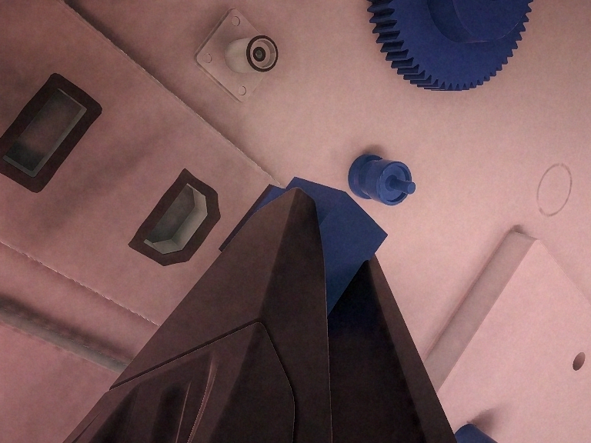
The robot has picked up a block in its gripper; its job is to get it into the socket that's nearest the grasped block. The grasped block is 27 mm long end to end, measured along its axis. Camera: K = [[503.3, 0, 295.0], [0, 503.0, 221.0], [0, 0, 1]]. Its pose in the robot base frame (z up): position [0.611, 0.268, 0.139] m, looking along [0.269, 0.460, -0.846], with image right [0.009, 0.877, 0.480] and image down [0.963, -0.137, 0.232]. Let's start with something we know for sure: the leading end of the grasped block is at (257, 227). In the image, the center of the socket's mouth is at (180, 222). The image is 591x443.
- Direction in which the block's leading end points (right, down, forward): [-0.49, -0.21, 0.85]
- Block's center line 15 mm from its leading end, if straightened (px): (292, 247)
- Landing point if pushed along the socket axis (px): (204, 196)

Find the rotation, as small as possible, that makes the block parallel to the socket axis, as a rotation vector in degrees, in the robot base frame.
[0, 1, 0]

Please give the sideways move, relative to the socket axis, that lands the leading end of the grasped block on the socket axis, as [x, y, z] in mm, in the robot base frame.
[6.1, -6.7, 0.0]

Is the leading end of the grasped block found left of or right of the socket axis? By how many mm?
7 mm right

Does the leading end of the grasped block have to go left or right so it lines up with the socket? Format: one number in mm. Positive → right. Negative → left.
-7

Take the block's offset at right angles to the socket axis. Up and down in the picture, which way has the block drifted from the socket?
Up

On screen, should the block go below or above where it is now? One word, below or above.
below
